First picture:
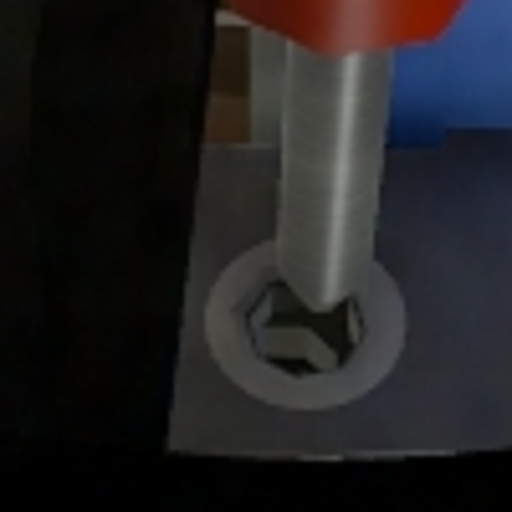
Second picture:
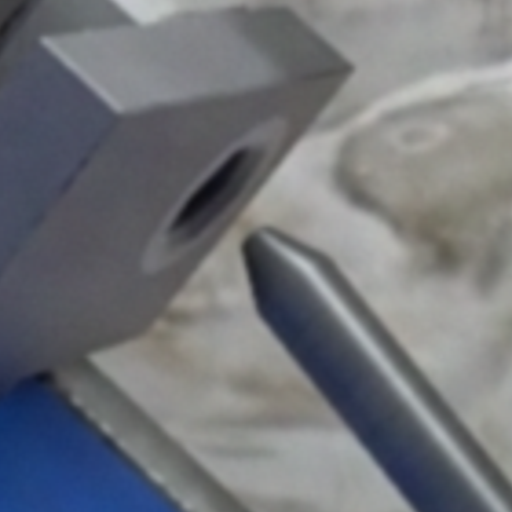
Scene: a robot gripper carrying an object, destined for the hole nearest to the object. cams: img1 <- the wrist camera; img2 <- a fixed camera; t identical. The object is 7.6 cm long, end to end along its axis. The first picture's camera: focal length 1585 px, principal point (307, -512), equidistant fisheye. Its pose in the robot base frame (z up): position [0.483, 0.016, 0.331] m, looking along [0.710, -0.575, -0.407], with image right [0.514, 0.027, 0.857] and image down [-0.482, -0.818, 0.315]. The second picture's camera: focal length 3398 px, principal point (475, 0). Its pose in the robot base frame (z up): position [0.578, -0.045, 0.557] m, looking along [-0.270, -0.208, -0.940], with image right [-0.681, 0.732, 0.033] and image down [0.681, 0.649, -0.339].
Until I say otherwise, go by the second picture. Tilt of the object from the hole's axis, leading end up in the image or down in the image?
up

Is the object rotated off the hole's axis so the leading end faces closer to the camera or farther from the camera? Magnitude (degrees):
closer, 2 degrees
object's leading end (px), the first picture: (320, 298)
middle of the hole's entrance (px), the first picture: (306, 320)
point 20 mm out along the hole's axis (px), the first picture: (313, 203)
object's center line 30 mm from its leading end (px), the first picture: (341, 40)
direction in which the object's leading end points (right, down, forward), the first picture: [-0.04, 0.90, 0.44]
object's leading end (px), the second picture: (253, 234)
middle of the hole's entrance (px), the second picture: (214, 195)
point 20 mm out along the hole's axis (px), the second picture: (403, 370)
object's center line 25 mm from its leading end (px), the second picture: (458, 491)
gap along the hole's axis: 4.6 mm
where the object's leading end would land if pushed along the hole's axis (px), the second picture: (210, 195)
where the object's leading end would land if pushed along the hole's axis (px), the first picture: (318, 321)
